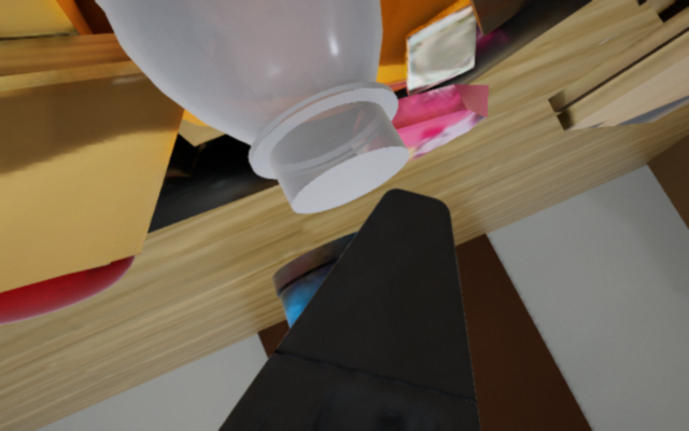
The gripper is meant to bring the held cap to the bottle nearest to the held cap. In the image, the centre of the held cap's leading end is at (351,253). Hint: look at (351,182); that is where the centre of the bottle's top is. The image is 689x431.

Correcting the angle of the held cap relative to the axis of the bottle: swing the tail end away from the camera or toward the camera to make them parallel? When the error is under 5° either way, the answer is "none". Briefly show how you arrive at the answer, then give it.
If it were straight, the held cap would be seen about 79° from end-on
It's seen about 78° from end-on
Its tail end leans 79 - 78 = 1° toward the camera, so its leading end points away from the camera
Answer: none
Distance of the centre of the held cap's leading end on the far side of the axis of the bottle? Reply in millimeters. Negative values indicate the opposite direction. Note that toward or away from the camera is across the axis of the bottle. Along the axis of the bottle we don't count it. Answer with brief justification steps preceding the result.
Leading end at (351,253), bottle at (351,182)
Gap along the axis ≈ 13.4 mm
Pushed straight on, it lands at (322,193)
Its miss has a component of 2.7 px toward the camera
Scale that way ≈ 1.49 px/mm
Offset = 2.7 / 1.49 = 1.8 mm
Answer: -1.8
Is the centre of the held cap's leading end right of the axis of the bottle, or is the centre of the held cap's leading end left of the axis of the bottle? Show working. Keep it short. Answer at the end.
Leading end at (351,253), bottle at (351,182)
Gap along the axis ≈ 13.4 mm
Pushed straight on, it lands at (322,193)
Its miss has a component of 30.4 px left
Scale that way ≈ 5.04 px/mm
Offset = 30.4 / 5.04 = 6.0 mm
Answer: Left
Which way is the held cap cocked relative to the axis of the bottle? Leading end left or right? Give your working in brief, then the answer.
Leading end at (351,253)
10 mm back along its center line: (369,302)
If it were straight, that would be at (373,301)
The difference has a component of 4.7 px left
At about 5.34 px/mm, that's 4.7 / 5.34 = 0.9 mm
Its tail end leans asin(0.9 / 10) = 5° that way, so its leading end points right
Answer: Right
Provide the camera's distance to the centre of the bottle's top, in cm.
12.2 cm
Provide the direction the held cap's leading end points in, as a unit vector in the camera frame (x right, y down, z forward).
[-0.33, -0.90, 0.27]
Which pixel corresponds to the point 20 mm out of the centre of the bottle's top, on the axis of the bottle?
(395,271)
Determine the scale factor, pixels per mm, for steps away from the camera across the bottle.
1.5
